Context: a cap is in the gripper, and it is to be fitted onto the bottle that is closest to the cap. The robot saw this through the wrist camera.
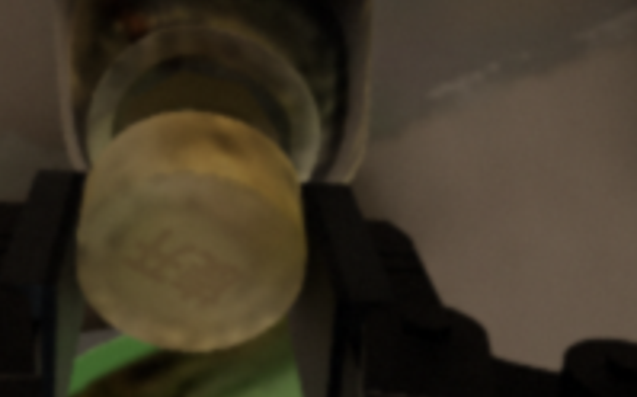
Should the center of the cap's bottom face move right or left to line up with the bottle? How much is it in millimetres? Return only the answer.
left, 0.3 mm
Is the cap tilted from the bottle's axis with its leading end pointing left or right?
left
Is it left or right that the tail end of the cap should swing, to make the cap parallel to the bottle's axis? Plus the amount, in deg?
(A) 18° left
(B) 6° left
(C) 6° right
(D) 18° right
B
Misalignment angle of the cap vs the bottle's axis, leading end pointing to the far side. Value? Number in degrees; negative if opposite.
-6
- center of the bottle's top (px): (193, 177)
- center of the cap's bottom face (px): (192, 201)
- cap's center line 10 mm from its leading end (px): (193, 244)
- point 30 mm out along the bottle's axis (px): (177, 288)
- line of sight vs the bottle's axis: 26°
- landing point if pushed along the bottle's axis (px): (195, 179)
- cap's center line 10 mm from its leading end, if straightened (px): (187, 236)
